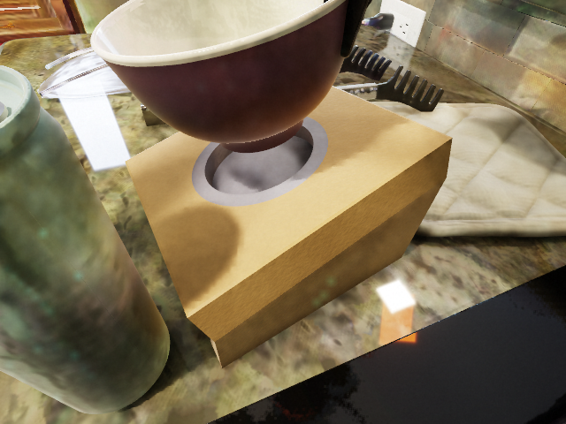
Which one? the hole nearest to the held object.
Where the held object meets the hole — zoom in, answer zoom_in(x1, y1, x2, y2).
zoom_in(130, 0, 430, 300)
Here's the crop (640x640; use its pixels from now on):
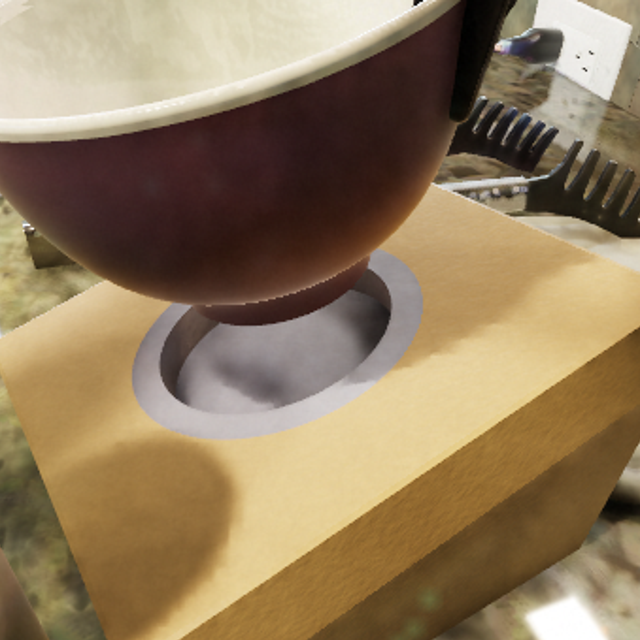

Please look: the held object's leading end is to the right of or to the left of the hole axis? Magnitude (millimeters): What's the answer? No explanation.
right, 7.4 mm

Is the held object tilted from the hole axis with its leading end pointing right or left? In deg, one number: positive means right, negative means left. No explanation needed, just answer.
-3

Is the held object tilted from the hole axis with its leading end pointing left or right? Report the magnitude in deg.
left, 3 deg

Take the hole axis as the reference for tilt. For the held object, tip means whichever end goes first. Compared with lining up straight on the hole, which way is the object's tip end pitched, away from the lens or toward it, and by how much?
Away from the lens, 3°

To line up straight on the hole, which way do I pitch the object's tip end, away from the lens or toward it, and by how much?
Toward the lens, 3°

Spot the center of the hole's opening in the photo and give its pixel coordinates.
(272, 327)

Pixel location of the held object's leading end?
(276, 263)

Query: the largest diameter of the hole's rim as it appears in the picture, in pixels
243 px

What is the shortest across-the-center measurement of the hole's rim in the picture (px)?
139 px

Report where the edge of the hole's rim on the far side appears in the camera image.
(251, 270)

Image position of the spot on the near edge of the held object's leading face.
(298, 318)

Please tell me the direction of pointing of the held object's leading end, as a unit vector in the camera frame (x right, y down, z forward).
[0.19, 0.64, 0.75]

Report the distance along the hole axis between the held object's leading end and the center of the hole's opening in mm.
18.7 mm

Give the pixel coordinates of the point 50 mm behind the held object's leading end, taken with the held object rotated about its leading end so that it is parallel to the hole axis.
(204, 66)

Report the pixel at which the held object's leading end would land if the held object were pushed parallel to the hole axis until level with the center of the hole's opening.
(296, 318)
